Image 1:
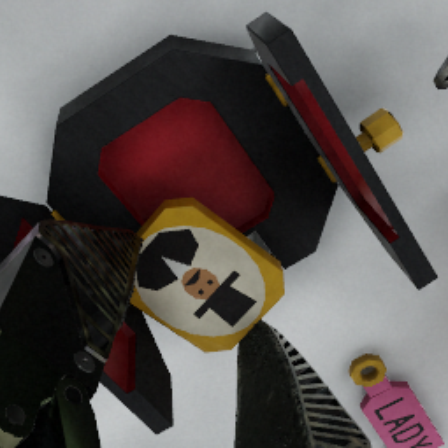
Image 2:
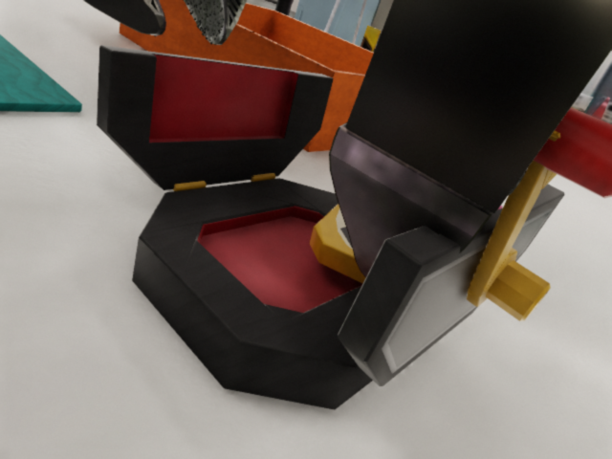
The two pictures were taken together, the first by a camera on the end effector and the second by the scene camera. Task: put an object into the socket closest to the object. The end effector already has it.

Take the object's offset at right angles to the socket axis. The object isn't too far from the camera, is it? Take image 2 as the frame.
Yes, it is.
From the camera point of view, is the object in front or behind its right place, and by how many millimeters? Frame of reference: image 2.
Behind, 16 mm
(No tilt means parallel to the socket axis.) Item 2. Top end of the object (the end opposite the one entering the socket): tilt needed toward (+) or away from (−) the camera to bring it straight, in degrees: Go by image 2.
-6°
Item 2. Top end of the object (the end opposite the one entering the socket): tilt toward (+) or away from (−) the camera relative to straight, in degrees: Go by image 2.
6°
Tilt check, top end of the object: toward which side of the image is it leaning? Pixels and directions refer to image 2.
Left
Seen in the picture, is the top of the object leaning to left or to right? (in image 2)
left
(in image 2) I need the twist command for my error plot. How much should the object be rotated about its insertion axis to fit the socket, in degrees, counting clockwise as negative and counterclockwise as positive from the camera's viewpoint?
-17°
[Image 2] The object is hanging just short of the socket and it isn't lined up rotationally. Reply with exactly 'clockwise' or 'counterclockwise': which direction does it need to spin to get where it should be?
clockwise
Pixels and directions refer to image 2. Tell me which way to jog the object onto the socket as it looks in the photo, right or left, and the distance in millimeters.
Left, 24 millimeters
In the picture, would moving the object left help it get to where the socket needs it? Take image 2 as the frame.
Yes
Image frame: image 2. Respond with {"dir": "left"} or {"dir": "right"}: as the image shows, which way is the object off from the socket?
{"dir": "right"}
